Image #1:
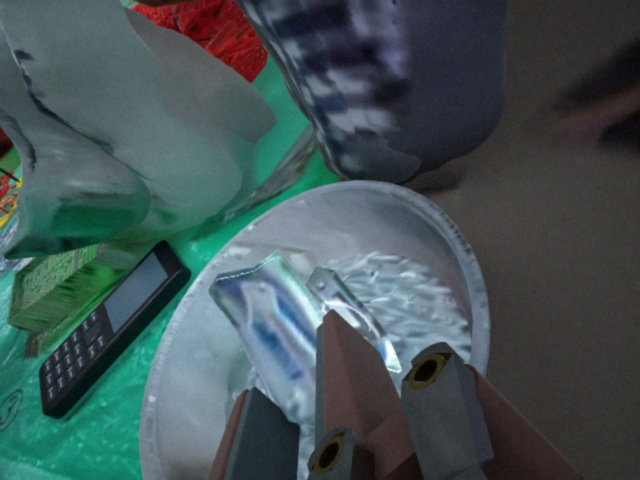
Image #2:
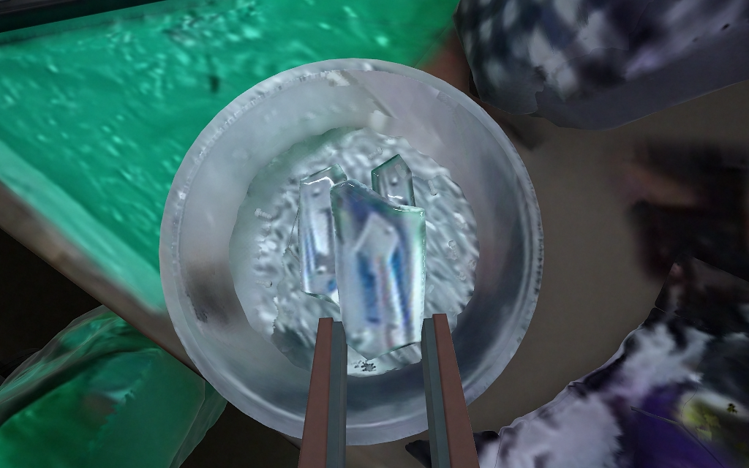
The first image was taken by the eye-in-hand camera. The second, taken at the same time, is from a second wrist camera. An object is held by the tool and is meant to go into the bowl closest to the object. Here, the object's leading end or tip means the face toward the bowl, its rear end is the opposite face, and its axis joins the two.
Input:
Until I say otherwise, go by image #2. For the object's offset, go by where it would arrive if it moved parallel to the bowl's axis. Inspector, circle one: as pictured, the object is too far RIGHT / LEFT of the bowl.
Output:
Right

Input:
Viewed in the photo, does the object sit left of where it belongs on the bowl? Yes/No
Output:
No

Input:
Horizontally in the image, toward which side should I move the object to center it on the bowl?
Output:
The left.

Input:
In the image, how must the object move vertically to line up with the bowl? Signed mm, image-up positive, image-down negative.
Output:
+15.2 mm

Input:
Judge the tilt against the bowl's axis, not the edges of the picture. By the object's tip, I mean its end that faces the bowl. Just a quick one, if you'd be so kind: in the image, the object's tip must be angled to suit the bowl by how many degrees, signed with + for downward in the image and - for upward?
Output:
+16°

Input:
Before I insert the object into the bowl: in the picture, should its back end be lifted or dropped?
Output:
Lifted

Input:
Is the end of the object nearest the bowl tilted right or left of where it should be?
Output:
right
